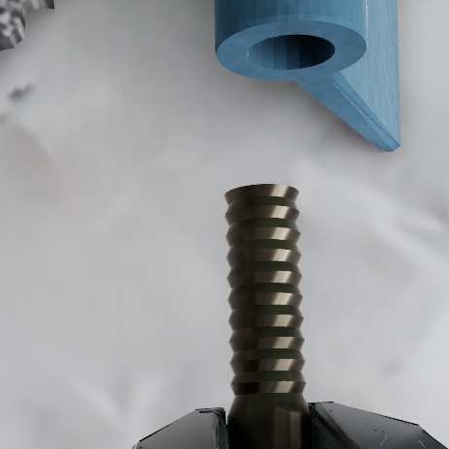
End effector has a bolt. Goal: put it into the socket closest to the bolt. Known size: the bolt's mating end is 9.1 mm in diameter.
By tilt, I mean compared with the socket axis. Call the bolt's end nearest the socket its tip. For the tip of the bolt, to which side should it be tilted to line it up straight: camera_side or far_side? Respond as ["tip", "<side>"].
["tip", "camera_side"]
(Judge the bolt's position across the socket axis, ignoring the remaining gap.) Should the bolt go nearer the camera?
No
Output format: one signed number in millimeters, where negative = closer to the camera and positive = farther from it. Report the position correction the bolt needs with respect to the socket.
2.7
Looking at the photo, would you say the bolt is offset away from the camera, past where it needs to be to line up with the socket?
No
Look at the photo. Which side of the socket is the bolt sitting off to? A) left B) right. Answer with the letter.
A
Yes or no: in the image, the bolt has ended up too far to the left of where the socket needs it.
Yes
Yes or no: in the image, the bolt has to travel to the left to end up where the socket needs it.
No
